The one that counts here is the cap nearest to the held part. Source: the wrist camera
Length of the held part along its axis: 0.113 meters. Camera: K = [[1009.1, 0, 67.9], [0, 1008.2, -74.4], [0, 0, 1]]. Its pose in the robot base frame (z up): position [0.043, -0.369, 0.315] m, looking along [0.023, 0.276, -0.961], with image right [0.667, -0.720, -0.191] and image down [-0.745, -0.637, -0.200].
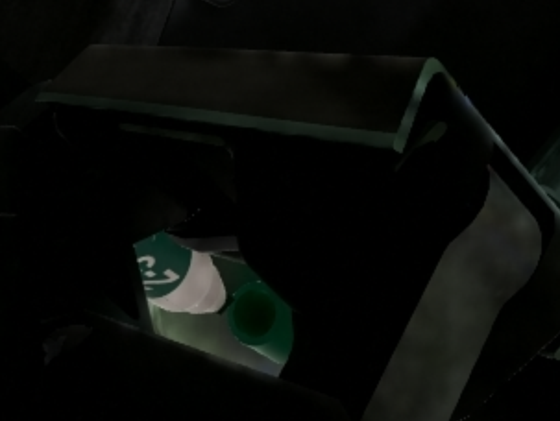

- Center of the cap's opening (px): [254, 313]
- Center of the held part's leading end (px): [227, 304]
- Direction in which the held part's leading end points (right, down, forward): [0.58, 0.56, 0.60]
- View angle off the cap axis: 30°
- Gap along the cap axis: 29.0 mm
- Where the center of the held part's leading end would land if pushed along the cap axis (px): [283, 333]
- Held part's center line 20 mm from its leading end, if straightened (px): [184, 281]
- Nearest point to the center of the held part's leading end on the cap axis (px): [198, 283]

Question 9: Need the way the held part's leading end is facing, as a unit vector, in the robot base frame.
[-0.02, -0.61, -0.79]

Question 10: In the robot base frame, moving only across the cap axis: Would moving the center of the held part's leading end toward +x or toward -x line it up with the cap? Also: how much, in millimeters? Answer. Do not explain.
2.1 mm -x

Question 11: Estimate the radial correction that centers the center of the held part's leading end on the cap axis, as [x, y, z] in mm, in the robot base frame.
[-2.1, 7.8, -5.5]

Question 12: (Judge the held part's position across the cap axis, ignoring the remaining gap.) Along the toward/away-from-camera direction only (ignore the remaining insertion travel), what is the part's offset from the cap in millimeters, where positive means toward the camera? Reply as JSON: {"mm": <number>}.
{"mm": 9.7}

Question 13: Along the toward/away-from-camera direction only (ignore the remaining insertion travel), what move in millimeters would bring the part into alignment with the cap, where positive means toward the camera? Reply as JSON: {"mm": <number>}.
{"mm": -9.7}

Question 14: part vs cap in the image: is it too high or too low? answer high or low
low

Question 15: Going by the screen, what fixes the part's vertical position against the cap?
Bring it higher

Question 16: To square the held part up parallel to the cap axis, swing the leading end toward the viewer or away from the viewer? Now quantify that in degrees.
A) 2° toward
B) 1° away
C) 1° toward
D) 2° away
D

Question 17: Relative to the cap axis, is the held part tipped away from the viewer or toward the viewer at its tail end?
Away

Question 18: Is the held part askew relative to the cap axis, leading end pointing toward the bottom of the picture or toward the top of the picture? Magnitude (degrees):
4° down

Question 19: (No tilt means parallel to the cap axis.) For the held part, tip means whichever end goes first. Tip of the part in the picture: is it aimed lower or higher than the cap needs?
lower
